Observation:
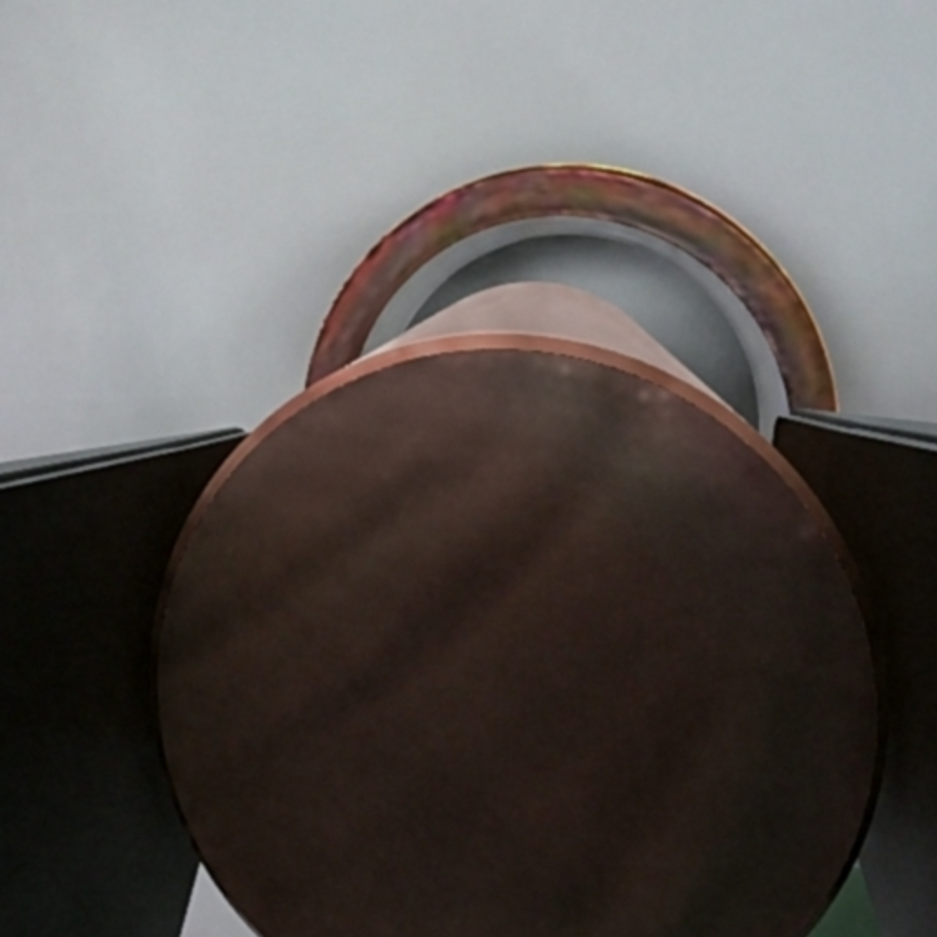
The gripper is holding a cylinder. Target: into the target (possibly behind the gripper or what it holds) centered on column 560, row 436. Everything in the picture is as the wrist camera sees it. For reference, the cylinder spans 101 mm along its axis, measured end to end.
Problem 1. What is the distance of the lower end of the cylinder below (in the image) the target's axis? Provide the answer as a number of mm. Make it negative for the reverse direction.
-4.3

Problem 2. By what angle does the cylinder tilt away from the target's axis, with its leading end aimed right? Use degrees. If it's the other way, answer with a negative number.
-1

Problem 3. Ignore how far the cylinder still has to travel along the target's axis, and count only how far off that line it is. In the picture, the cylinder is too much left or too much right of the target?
Too much left

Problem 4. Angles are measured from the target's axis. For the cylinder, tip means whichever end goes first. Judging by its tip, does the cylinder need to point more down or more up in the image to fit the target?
down

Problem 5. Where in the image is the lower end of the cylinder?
[532, 427]

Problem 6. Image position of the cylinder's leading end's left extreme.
[388, 425]

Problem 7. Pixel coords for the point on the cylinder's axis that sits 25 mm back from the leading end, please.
[527, 458]

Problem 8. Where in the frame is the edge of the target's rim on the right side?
[792, 439]

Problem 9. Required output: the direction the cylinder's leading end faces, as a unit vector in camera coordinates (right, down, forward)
[0.14, -0.05, 0.99]

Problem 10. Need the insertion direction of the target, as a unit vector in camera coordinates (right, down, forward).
[0.15, 0.02, 0.99]

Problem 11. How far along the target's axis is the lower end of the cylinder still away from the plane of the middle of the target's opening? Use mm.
Unclear when looking along the axis: about 25 to 46 mm. A side view would help.

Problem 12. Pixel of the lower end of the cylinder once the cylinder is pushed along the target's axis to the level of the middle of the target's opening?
[540, 411]

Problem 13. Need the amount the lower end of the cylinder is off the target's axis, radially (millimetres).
5.6
